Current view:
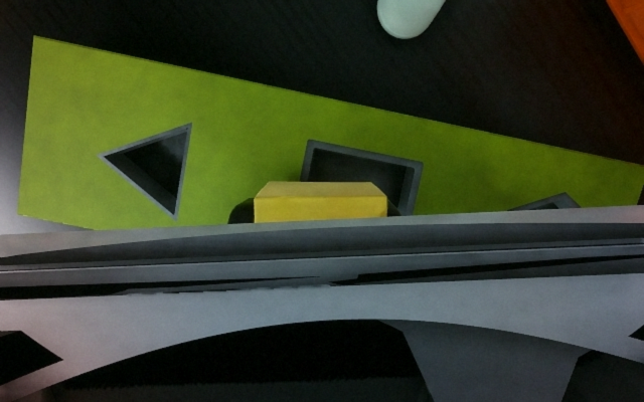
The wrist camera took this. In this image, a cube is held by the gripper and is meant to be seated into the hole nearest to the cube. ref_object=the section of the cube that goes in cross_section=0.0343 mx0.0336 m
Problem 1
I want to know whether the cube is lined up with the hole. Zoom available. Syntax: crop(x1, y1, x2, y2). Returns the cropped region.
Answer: crop(190, 50, 500, 360)
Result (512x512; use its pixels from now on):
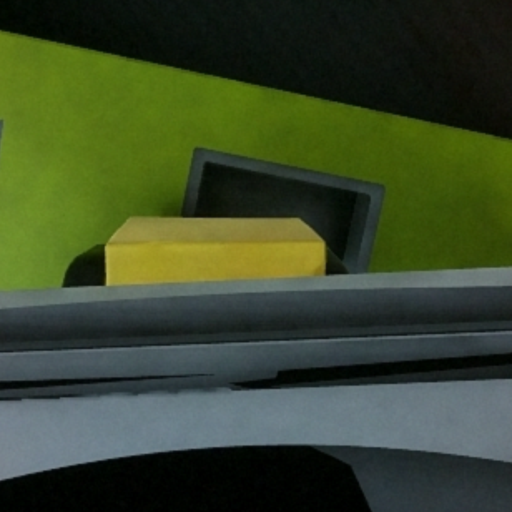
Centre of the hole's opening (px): x=271, y=261
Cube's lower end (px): x=216, y=300
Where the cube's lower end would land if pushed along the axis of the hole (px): x=216, y=293
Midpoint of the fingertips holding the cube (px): x=214, y=285
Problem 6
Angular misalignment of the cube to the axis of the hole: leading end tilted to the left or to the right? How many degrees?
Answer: Left, 1°
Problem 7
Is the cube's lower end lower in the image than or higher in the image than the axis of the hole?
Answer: Lower
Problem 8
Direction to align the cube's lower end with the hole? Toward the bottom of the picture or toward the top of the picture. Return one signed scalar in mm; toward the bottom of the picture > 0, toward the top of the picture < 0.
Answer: -7
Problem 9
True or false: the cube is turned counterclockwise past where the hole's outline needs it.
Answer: True
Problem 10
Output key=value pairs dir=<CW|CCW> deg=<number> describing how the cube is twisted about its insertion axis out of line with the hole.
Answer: dir=CCW deg=11
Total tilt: 1°
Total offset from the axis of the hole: 13 mm
